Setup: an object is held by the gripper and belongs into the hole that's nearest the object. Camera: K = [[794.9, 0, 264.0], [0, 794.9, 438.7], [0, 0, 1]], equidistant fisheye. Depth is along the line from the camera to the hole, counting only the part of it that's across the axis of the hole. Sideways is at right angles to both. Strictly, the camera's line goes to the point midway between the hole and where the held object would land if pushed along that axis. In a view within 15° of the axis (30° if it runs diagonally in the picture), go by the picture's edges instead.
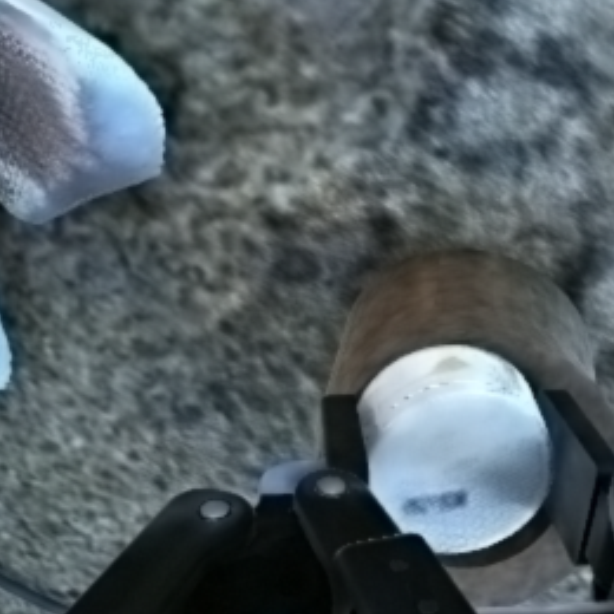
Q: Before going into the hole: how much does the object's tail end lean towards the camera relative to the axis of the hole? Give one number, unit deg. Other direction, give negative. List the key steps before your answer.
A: If it were straight, the object would be seen about 28° from end-on
It's seen about 34° from end-on
Its tail end leans 34 - 28 = 6° farther from the camera, so its leading end points closer to the camera
Final answer: -6
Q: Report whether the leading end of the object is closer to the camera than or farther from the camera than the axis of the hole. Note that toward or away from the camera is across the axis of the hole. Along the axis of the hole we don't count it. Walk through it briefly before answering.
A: Leading end at x=445, y=428, hole at x=474, y=492
Gap along the axis ≈ 2.6 mm
Pushed straight in, it lands at x=443, y=423
Its miss has a component of 75.0 px closer to the camera
Scale that way ≈ 3.84 px/mm
Offset = 75.0 / 3.84 = 19.5 mm
Final answer: closer
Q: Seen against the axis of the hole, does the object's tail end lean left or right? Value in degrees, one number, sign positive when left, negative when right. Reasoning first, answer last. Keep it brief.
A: Leading end at x=445, y=428
10 mm back along its center line: x=452, y=454
If it were straight, that would be at x=451, y=450
The difference has a component of 0.2 px right
At about 4.82 px/mm, that's 0.2 / 4.82 = 0.0 mm
Its tail end leans asin(0.0 / 10) = 0° that way
Final answer: 0
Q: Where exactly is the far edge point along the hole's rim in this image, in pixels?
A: x=494, y=564
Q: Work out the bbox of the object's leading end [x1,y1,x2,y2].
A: [351, 344, 535, 503]
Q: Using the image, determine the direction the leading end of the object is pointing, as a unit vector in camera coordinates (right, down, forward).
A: [0.03, -0.55, 0.84]
